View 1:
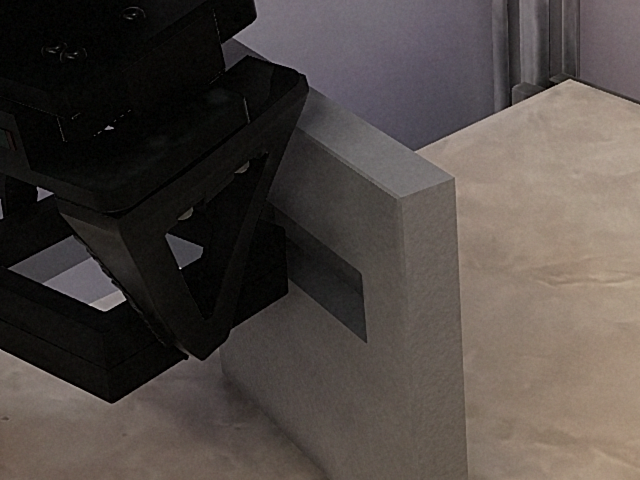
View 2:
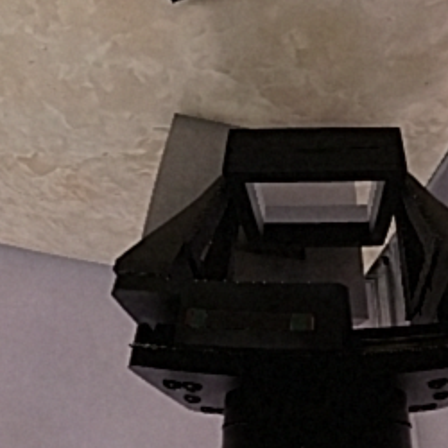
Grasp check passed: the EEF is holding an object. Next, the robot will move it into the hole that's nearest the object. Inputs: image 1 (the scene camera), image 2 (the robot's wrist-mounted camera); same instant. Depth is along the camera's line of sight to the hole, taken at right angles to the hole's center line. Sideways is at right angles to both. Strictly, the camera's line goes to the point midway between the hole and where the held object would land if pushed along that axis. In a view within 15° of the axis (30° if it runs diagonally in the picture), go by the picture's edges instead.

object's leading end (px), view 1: [198, 226]
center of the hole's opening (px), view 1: [297, 255]
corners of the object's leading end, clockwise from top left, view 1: [112, 163], [286, 226], [290, 293], [119, 226]
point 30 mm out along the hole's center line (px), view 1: [203, 290]
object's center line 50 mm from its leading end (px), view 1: [72, 296]
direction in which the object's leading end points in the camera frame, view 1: [0.64, -0.39, 0.67]
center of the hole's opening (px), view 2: [249, 233]
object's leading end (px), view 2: [316, 230]
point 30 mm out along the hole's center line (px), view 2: [261, 204]
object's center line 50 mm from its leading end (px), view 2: [315, 177]
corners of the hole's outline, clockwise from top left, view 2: [187, 204], [311, 225], [312, 261], [181, 241]
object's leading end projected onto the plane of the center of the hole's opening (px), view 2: [307, 242]
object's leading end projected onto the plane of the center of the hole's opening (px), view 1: [242, 210]
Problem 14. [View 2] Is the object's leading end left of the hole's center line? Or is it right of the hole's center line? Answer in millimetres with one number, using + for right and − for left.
30.3
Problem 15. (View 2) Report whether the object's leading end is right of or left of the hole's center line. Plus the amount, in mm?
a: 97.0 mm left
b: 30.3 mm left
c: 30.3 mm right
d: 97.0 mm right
c
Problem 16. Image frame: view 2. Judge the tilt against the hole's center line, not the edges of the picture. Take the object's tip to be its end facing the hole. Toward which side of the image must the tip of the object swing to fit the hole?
Left
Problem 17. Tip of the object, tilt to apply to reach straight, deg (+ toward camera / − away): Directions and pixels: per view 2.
11°
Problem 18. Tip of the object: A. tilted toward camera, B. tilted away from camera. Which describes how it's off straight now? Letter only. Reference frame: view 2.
B
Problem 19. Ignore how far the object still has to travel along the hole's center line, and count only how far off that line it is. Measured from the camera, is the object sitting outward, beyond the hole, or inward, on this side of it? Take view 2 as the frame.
Outward
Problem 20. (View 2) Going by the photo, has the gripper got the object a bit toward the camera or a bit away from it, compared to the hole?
A bit away from the camera, 13.4 mm.
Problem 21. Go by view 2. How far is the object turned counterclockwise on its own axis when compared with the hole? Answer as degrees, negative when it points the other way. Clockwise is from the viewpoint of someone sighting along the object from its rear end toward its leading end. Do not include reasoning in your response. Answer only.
-1
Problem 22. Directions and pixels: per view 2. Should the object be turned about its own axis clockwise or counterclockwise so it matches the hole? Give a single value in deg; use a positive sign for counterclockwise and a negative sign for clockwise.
1
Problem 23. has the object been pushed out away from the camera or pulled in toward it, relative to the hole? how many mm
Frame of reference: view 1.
pushed out away from the camera, 28.0 mm
